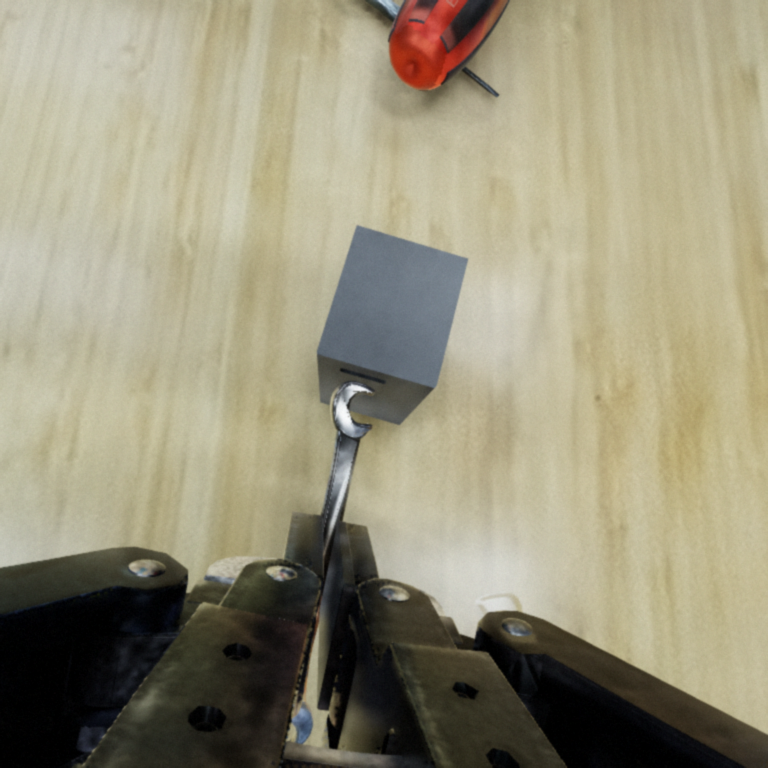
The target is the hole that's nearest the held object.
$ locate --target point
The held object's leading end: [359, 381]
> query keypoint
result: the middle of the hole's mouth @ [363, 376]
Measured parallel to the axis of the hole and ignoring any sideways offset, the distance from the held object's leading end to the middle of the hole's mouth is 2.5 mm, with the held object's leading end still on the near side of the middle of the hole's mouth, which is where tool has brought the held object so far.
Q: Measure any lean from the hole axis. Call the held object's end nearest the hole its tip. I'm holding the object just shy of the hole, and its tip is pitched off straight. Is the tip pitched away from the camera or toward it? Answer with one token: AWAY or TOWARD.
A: TOWARD

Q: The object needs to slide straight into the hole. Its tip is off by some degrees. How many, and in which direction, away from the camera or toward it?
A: 15 degrees, toward the camera.

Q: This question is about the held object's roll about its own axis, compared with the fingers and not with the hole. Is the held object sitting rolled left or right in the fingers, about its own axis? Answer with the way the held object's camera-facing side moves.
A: Right

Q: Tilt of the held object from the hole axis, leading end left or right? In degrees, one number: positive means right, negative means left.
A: -4

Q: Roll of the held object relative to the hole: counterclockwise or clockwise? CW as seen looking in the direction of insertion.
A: Clockwise

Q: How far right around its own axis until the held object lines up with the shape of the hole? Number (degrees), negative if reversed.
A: -16

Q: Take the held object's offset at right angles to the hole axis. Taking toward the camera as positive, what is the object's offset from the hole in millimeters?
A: 3.6 mm
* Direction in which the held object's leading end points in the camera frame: [0.21, -0.98, -0.01]
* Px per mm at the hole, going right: 4.1
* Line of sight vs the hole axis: 76°
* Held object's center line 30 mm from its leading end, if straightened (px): [322, 509]
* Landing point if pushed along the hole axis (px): [362, 371]
